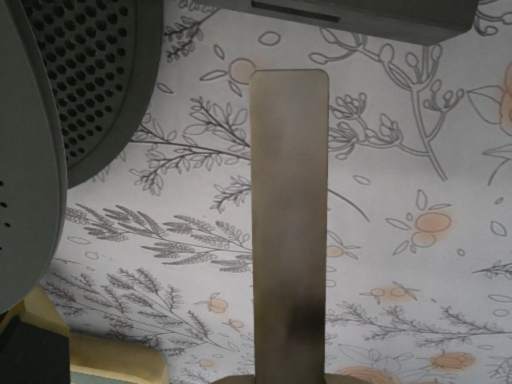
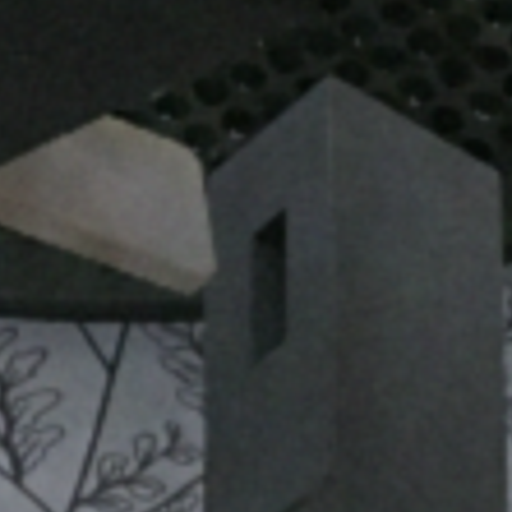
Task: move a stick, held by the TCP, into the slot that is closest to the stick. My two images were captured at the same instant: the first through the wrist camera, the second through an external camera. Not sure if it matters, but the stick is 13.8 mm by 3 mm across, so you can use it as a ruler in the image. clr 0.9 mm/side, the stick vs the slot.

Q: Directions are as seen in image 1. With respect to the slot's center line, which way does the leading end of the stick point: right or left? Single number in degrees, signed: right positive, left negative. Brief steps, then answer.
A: Leading end at [288, 69]
50 mm back along its center line: [289, 334]
If it were straight, that would be at [239, 329]
The difference has a component of 50.0 px right
At about 5.1 px/mm, that's 50.0 / 5.1 = 9.8 mm
Its rear end leans asin(9.8 / 50) = 11° that way, so its leading end points left
So: -11

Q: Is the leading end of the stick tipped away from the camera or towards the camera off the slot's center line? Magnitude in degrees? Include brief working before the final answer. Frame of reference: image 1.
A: If it were straight, the stick would be seen about 85° from end-on
It's seen about 85° from end-on
Its rear end leans 85 - 85 = 0°
So: 0 degrees

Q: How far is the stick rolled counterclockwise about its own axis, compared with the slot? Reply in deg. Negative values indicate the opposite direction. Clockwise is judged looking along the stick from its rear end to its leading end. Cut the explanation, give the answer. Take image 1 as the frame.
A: -2

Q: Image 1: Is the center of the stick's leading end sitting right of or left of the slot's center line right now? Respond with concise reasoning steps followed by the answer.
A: Leading end at [288, 69], slot at [295, 12]
Gap along the axis ≈ 9.9 mm
Pushed straight in, it lands at [300, 9]
Its miss has a component of 4.2 px right
Scale that way ≈ 5.85 px/mm
Offset = 4.2 / 5.85 = 0.7 mm
So: right
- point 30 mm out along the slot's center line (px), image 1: [263, 178]
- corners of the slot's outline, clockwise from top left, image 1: [250, 0], [341, 17], [337, 23], [251, 7]
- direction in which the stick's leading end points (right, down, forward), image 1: [-0.02, -0.98, -0.20]
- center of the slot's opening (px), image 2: [269, 287]
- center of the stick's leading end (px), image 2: [199, 224]
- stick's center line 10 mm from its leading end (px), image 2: [108, 190]
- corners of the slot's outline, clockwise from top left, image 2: [251, 235], [287, 205], [287, 339], [250, 369]
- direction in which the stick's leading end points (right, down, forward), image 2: [0.78, 0.31, 0.54]
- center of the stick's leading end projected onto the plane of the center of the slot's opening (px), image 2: [289, 276]

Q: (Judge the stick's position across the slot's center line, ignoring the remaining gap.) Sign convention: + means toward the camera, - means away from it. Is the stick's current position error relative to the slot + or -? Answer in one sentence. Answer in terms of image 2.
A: The error is +.

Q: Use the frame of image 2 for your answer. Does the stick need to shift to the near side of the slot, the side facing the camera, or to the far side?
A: far
